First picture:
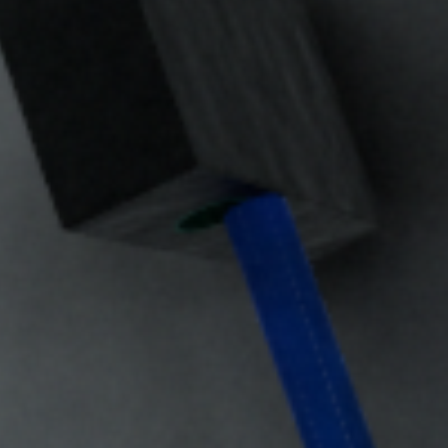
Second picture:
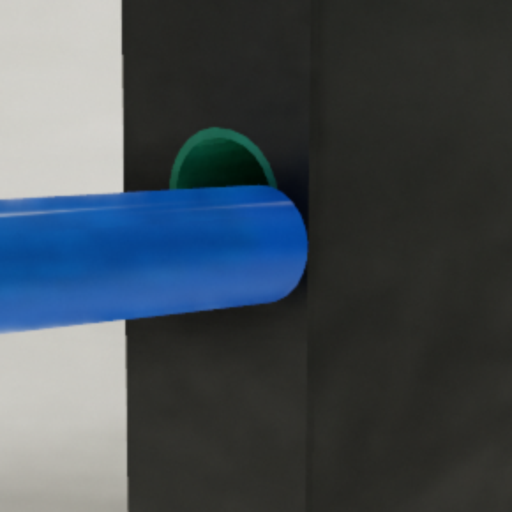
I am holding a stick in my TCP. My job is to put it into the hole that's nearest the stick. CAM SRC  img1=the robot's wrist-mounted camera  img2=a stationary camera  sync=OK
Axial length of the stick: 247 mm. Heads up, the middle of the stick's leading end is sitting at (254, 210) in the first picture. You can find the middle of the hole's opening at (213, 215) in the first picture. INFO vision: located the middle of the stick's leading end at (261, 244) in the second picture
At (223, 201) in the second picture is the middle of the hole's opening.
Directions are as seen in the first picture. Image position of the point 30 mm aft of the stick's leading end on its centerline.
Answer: (337, 435)
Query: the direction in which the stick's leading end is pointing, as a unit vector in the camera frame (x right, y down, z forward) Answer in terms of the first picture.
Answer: [-0.35, -0.92, 0.19]
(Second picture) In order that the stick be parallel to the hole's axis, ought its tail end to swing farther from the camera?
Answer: yes
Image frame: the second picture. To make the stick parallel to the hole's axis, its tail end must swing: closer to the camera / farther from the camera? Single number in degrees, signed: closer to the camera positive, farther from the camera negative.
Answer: -3
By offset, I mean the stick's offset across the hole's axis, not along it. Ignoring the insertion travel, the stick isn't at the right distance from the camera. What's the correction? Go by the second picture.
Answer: Move it farther from the camera.
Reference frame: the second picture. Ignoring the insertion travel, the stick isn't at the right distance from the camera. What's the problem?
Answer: It's too close to the camera.
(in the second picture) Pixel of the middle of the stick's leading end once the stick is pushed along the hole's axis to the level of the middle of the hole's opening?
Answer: (270, 242)
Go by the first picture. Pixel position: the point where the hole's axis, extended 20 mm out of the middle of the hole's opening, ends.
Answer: (268, 368)
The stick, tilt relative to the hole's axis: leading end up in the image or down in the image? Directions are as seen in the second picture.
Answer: down
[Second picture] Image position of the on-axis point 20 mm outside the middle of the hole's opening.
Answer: (3, 237)
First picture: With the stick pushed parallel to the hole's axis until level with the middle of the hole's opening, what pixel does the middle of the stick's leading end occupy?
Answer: (252, 203)
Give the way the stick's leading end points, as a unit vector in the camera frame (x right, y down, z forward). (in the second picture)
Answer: [0.66, -0.13, 0.74]
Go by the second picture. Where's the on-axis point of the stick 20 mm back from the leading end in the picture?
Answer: (49, 263)
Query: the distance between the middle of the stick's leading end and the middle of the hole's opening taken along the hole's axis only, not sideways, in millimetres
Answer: 1 mm
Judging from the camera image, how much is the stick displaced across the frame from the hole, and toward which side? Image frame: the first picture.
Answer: 5 mm toward the right
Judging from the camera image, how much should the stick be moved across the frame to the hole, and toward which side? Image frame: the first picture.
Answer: 5 mm toward the left
